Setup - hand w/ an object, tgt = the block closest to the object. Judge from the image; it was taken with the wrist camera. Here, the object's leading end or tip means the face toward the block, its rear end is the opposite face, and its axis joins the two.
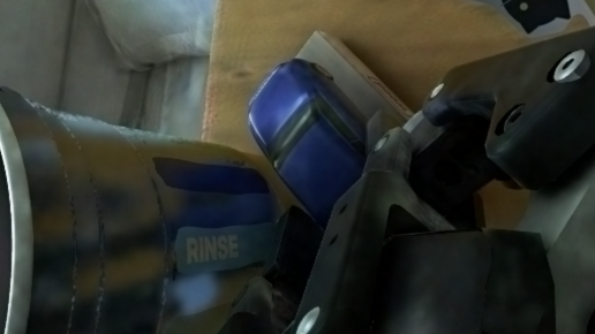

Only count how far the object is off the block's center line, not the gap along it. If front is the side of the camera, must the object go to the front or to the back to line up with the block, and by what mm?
To the front, 1 mm.
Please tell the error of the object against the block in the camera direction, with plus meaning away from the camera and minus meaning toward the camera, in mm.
+1 mm
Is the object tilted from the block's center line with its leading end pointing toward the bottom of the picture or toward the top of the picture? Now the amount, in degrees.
Up, 0.9 degrees
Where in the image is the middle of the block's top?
(358, 121)
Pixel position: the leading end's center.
(338, 149)
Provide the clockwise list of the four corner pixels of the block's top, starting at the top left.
(316, 27), (460, 172), (409, 232), (276, 80)
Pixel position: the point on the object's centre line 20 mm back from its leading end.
(302, 146)
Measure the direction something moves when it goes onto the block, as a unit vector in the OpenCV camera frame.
[0.49, 0.21, 0.85]
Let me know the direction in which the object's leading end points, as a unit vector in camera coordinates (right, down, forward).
[0.48, 0.19, 0.86]
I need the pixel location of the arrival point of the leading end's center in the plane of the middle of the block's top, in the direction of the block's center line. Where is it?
(350, 150)
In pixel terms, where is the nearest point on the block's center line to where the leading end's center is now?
(347, 119)
